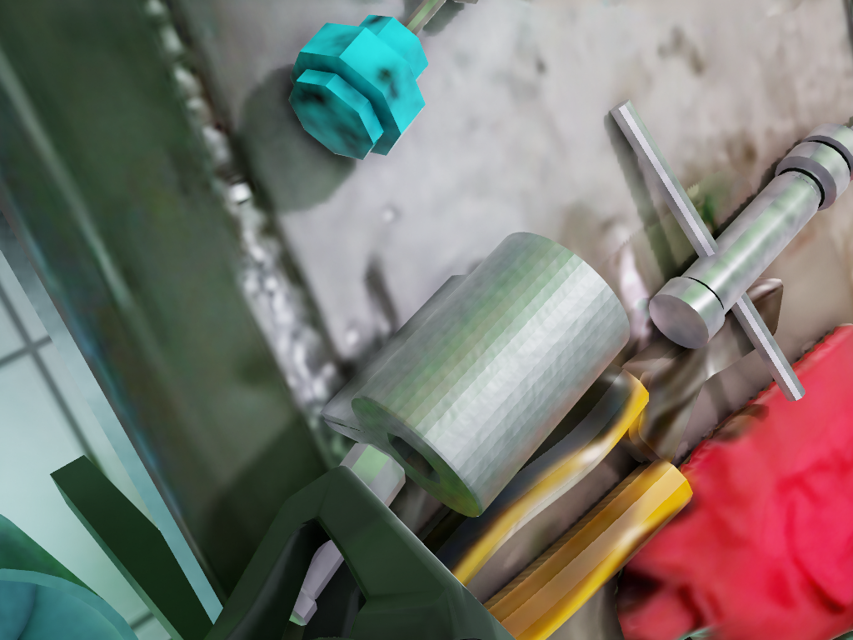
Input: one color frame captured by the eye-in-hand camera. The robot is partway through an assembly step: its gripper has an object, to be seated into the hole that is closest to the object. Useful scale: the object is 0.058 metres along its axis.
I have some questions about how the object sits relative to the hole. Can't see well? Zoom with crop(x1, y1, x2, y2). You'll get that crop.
crop(230, 360, 510, 640)
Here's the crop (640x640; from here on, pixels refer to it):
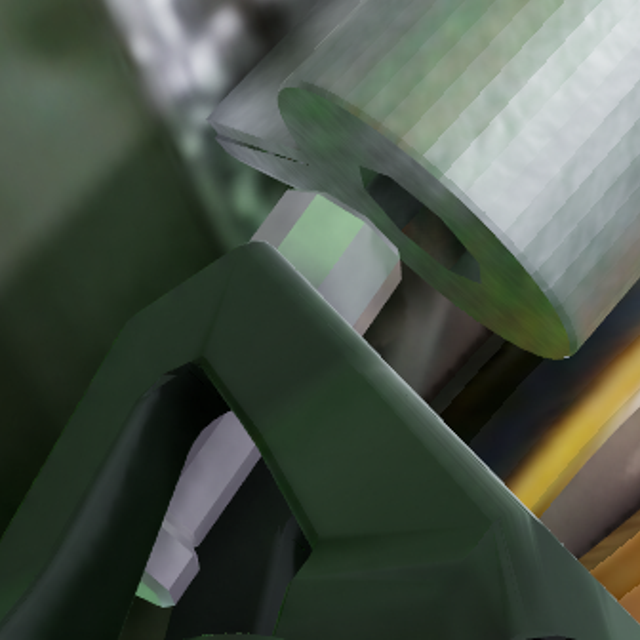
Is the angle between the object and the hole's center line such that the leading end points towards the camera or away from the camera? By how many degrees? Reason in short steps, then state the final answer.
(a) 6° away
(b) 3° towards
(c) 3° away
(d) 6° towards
If it were straight, the object would be seen about 79° from end-on
It's seen about 73° from end-on
Its rear end leans 79 - 73 = 6° towards the camera, so its leading end points away from the camera
Answer: a
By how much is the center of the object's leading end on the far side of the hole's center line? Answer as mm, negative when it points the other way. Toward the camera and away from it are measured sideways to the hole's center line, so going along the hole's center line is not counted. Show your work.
Leading end at (349, 228), hole at (420, 225)
Gap along the axis ≈ 5.3 mm
Pushed straight in, it lands at (390, 183)
Its miss has a component of 10.6 px towards the camera
Scale that way ≈ 2.51 px/mm
Offset = 10.6 / 2.51 = 4.2 mm
Answer: -4.2
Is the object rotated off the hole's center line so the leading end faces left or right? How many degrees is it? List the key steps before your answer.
Leading end at (349, 228)
20 mm back along its center line: (210, 422)
If it were straight, that would be at (185, 406)
The difference has a component of 28.9 px right
At about 12.3 px/mm, that's 28.9 / 12.3 = 2.3 mm
Its rear end leans asin(2.3 / 20) = 7° that way, so its leading end points left
Answer: left, 7°
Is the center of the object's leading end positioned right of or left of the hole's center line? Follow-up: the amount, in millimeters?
left, 4.3 mm
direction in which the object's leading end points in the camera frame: [0.54, -0.72, 0.43]
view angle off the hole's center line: 78°
